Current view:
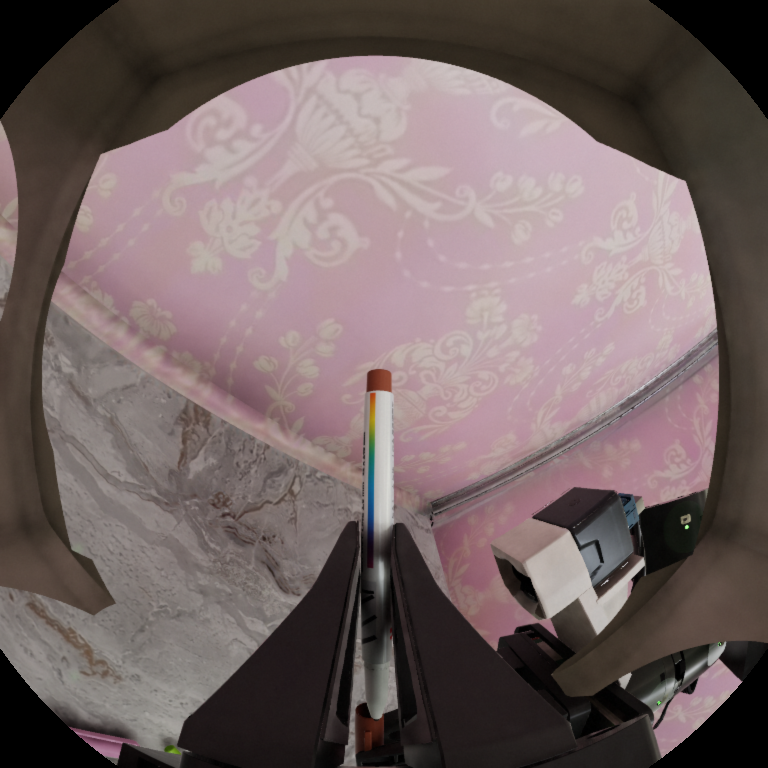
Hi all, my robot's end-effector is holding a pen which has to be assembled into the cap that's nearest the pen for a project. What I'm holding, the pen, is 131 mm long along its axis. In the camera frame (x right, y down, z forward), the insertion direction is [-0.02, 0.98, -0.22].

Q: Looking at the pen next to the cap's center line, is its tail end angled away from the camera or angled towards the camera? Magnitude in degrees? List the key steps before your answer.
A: If it were straight, the pen would be seen about 42° from end-on
It's seen about 48° from end-on
Its tail end leans 48 - 42 = 6° away from the camera, so its leading end points towards the camera
=> away, 6°
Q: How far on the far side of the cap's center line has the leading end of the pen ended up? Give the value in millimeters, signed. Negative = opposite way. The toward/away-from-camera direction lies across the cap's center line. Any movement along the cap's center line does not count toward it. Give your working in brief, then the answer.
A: Leading end at [376, 720], cap at [369, 710]
Gap along the axis ≈ 2.9 mm
Pushed straight in, it lands at [376, 725]
Its miss has a component of 15.0 px towards the camera
Scale that way ≈ 1.63 px/mm
Offset = 15.0 / 1.63 = 9.2 mm
=> -9.2
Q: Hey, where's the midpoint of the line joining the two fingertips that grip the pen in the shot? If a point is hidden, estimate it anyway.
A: [375, 537]
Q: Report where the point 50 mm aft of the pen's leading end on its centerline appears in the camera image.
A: [376, 611]
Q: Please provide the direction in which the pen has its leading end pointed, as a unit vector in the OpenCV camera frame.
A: [-0.01, 0.95, -0.31]
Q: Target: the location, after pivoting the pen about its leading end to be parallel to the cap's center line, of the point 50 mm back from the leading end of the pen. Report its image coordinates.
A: [377, 618]
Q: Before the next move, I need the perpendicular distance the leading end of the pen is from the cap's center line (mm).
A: 9.6 mm
